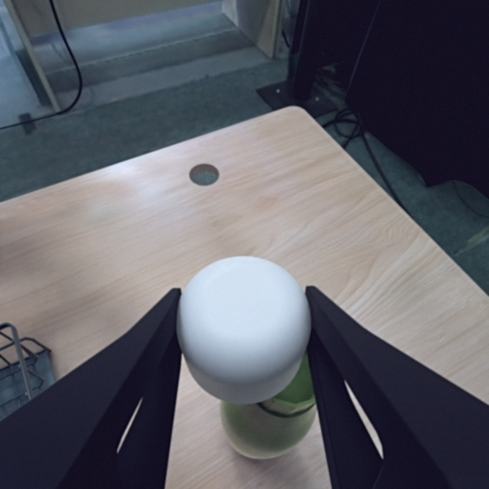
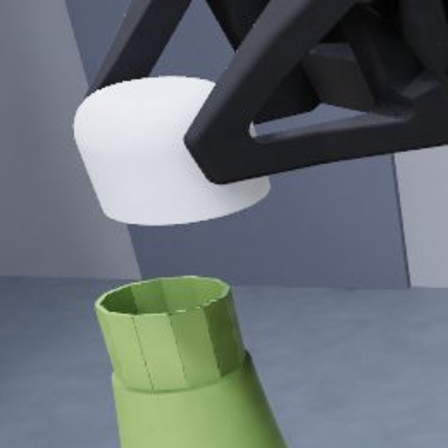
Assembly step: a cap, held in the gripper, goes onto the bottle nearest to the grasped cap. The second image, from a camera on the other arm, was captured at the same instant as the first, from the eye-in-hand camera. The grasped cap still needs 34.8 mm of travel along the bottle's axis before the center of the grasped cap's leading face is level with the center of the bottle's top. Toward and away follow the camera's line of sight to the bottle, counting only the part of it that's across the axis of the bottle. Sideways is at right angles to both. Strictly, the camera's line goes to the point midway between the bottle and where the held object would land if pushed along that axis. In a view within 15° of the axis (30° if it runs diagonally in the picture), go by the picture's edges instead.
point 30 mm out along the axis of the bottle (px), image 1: x=305, y=342
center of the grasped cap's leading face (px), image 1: x=243, y=341
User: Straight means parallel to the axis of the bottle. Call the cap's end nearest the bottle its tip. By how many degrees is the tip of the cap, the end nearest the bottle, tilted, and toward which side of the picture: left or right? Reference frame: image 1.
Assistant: 2.1° to the right
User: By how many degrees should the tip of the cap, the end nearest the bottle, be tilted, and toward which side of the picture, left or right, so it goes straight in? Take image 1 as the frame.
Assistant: 2.1° to the left
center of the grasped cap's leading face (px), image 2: x=189, y=196
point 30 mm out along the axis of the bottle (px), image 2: x=139, y=201
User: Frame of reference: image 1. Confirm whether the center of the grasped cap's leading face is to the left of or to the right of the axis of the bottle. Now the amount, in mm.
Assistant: 23.9 mm left
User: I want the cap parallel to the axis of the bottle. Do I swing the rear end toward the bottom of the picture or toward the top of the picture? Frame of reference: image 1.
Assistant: down
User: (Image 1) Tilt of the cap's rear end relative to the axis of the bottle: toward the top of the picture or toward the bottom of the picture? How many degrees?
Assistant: 6.7° up
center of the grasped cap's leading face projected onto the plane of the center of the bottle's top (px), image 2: x=216, y=309
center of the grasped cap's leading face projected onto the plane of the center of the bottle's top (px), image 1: x=239, y=364
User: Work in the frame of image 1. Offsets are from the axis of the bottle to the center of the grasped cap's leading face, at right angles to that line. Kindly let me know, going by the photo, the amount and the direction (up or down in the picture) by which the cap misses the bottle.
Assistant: Down, 1.2 mm
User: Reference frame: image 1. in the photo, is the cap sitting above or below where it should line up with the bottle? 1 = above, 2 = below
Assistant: 2
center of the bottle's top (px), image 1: x=291, y=362
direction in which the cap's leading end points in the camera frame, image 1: [-0.02, 0.63, 0.78]
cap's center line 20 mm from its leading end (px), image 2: x=165, y=126
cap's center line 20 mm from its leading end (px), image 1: x=244, y=315
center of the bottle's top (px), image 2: x=164, y=295
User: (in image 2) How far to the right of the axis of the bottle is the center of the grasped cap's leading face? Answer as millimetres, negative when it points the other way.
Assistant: +12.9
